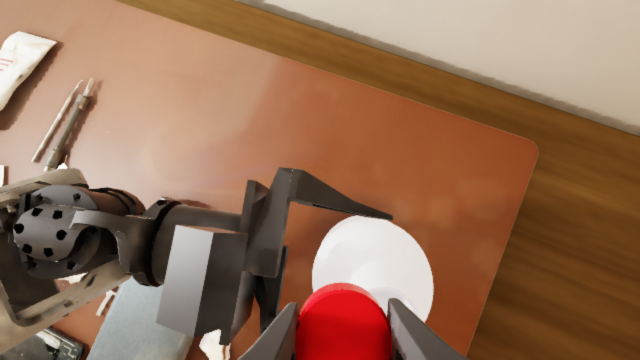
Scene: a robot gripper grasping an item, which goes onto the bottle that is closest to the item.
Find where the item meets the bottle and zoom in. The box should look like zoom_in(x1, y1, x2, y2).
zoom_in(220, 140, 440, 360)
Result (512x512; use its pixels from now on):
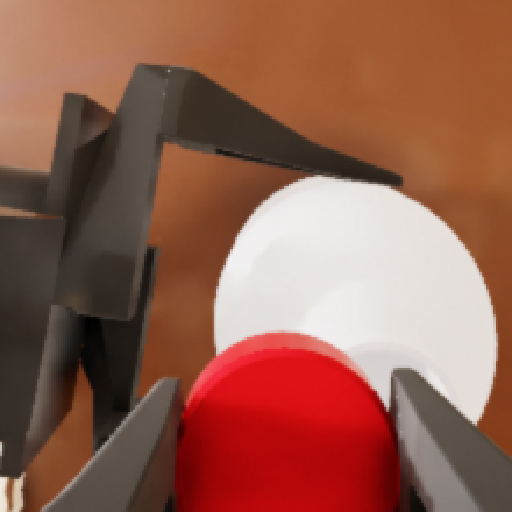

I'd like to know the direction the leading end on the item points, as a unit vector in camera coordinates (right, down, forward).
[0.03, 0.17, 0.98]

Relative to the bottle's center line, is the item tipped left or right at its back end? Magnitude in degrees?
4° right

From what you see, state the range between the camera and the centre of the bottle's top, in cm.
13.1 cm

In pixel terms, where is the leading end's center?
[283, 438]

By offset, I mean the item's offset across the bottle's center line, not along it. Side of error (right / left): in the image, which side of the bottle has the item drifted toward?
Left

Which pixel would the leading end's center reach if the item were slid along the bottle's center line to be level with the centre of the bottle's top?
[284, 426]

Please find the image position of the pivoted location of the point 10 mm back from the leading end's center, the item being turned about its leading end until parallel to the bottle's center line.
[281, 461]

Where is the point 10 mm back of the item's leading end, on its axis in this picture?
[286, 459]

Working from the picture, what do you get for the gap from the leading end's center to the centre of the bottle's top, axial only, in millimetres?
6

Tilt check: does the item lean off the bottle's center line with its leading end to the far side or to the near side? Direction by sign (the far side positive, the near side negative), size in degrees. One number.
2

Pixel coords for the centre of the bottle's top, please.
[383, 422]

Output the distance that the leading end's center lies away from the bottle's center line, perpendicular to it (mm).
15
